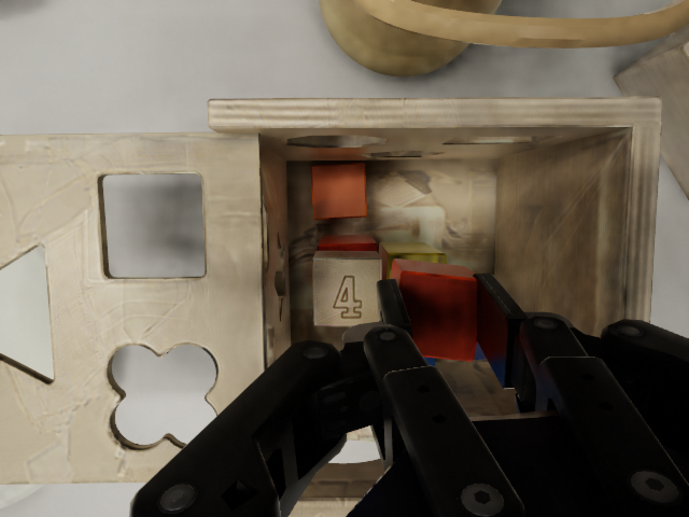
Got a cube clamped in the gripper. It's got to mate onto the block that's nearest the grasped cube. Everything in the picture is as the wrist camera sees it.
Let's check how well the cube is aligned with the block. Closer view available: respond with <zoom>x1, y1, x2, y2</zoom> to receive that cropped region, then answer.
<zoom>320, 200, 490, 370</zoom>
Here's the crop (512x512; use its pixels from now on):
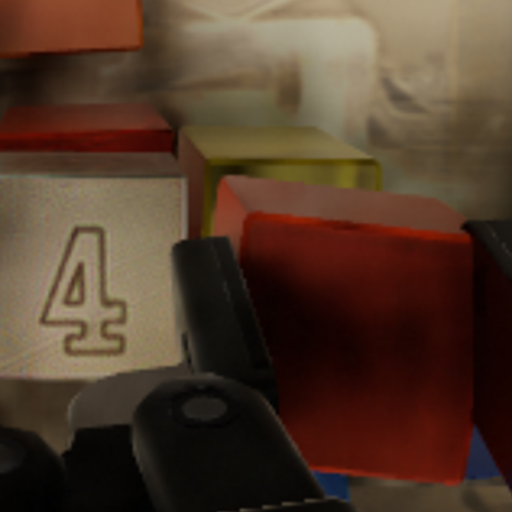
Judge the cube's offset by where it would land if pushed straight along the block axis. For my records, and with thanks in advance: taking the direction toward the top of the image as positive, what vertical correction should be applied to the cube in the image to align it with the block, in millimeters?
-2 mm
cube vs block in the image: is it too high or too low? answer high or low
high
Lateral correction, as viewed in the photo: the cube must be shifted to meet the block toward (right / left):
Right
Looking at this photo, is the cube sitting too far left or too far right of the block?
It's sitting too far left.
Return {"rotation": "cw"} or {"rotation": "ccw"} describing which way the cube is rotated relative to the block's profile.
{"rotation": "cw"}
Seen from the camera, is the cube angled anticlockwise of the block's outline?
No
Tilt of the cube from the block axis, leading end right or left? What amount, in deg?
0°
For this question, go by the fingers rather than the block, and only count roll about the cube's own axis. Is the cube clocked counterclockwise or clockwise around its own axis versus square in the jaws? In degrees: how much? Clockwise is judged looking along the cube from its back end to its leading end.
10° clockwise
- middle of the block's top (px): (291, 247)
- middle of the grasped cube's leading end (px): (315, 294)
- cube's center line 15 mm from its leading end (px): (336, 324)
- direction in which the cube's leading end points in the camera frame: [-0.01, -0.16, 0.99]
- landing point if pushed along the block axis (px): (269, 237)
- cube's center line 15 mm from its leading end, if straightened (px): (336, 319)
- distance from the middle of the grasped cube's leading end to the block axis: 4 mm
